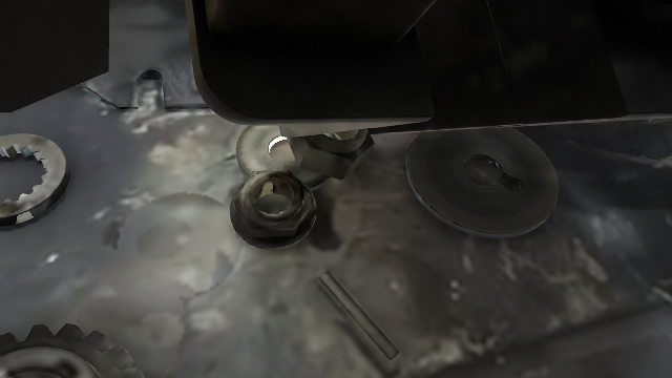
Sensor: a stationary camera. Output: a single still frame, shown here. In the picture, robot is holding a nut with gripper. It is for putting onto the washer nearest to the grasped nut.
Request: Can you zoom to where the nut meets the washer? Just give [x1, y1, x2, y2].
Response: [200, 30, 520, 350]
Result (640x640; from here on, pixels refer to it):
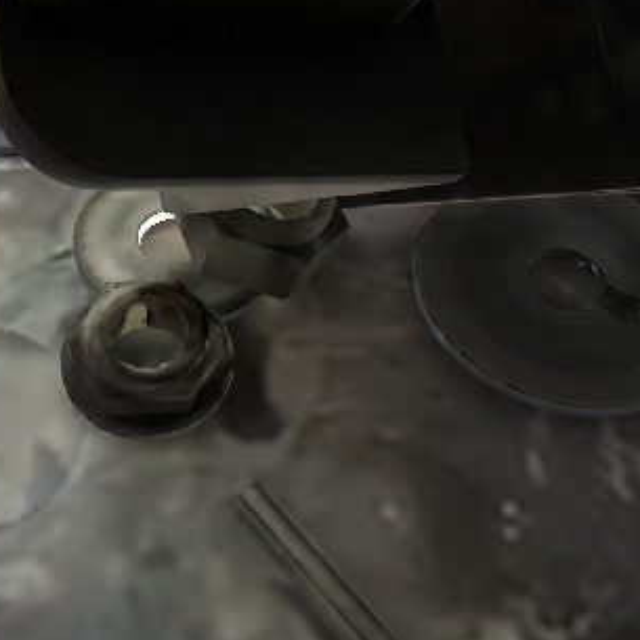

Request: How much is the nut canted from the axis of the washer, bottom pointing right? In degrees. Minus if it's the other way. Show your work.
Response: Bottom at [252, 232]
10 mm back along its center line: [274, 181]
If it were straight, that would be at [258, 179]
The difference has a component of 16.2 px right
At about 7.83 px/mm, that's 16.2 / 7.83 = 2.1 mm
Its rear end leans asin(2.1 / 10) = 12° that way, so its bottom points left
=> -12

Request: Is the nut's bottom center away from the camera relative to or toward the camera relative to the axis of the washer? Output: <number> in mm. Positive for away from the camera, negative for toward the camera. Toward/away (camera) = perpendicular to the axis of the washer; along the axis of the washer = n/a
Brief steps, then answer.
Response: Bottom at [252, 232], washer at [178, 237]
Gap along the axis ≈ 5.3 mm
Pushed straight on, it lands at [249, 258]
Its miss has a component of 15.4 px toward the camera
Scale that way ≈ 5.43 px/mm
Offset = 15.4 / 5.43 = 2.8 mm
=> -2.8
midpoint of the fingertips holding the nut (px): [244, 182]
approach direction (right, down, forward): [-0.09, 0.61, 0.79]
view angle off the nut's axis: 44°
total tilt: 12°
